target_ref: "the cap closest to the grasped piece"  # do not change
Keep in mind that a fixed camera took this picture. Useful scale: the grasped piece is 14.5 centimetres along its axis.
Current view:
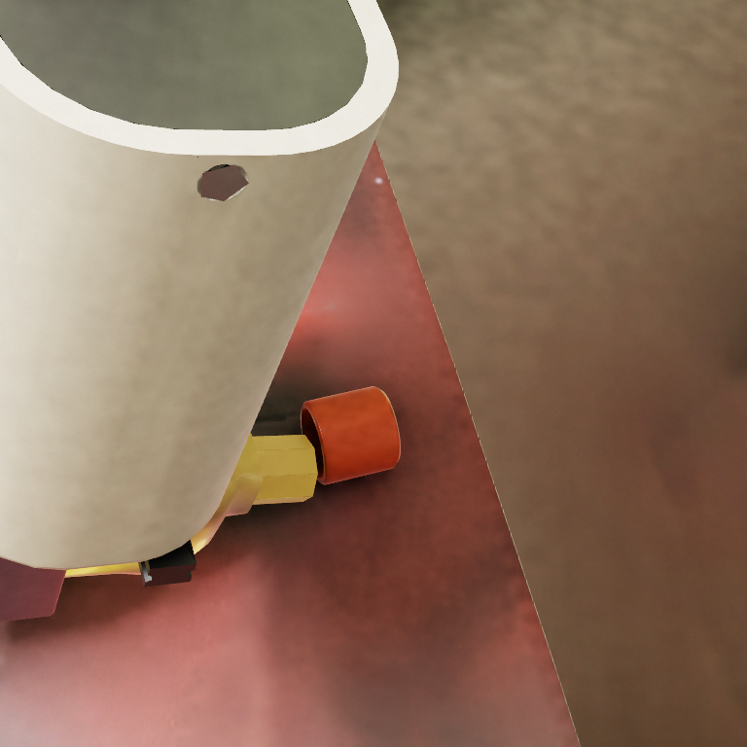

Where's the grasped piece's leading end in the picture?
(303, 468)
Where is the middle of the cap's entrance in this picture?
(312, 443)
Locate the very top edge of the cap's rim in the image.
(304, 408)
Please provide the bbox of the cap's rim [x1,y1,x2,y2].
[301, 408, 323, 479]
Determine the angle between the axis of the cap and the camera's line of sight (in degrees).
78
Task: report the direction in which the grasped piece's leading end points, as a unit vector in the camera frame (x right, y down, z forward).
[0.89, -0.01, 0.45]
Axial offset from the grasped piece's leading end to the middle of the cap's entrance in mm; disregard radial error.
4.1 mm
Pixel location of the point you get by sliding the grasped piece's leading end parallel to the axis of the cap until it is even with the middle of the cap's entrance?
(320, 464)
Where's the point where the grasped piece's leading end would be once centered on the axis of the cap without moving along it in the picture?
(296, 447)
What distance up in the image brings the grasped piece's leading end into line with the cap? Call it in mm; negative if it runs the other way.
5.1
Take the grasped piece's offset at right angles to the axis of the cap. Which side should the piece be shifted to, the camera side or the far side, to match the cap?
The far side, 3.4 mm.
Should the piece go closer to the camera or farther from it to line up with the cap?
Farther
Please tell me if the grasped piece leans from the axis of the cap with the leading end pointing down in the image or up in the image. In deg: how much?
10 degrees down
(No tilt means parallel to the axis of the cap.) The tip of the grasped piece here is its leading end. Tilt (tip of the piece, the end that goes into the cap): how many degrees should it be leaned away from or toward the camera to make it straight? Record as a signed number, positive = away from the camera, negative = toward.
-12°
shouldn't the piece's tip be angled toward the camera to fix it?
yes
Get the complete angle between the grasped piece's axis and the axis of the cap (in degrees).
16
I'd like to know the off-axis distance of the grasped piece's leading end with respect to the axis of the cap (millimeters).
6.1
